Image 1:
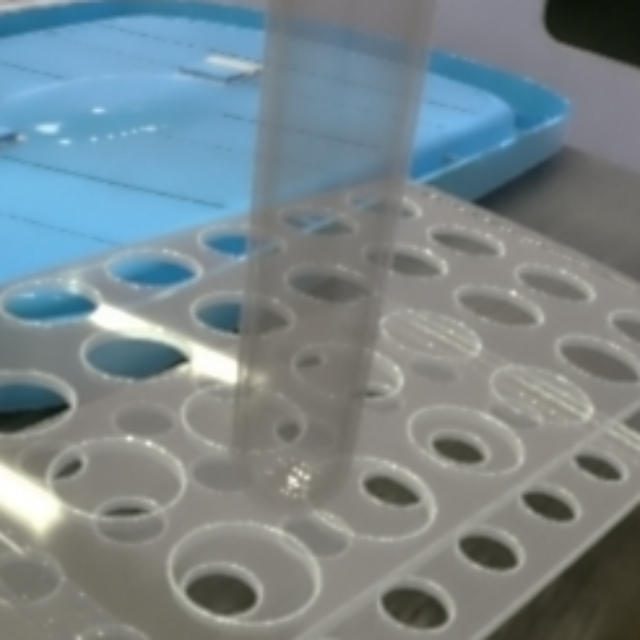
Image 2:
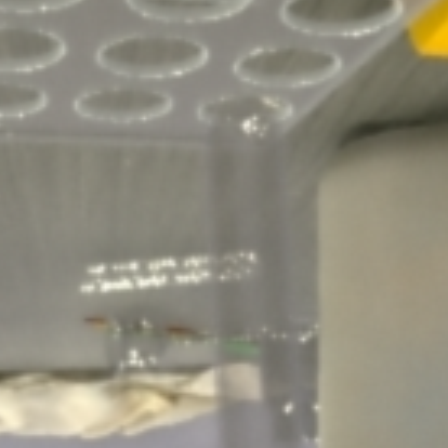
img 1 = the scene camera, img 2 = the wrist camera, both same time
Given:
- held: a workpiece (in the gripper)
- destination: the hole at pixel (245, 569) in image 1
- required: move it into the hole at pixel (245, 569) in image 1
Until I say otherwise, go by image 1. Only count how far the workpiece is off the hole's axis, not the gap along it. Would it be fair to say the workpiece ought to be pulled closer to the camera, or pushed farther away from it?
pulled
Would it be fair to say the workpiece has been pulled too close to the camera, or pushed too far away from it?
pushed
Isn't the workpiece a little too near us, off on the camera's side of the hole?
No
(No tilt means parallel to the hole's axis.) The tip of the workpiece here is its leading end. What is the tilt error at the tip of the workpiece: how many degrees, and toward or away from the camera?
6° away from the camera
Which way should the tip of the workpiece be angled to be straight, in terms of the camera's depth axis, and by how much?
Toward the camera, 6°
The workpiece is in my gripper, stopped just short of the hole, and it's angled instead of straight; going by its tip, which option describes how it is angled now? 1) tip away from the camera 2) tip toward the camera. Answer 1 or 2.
1
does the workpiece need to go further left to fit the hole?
yes
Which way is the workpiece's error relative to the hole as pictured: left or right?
Right
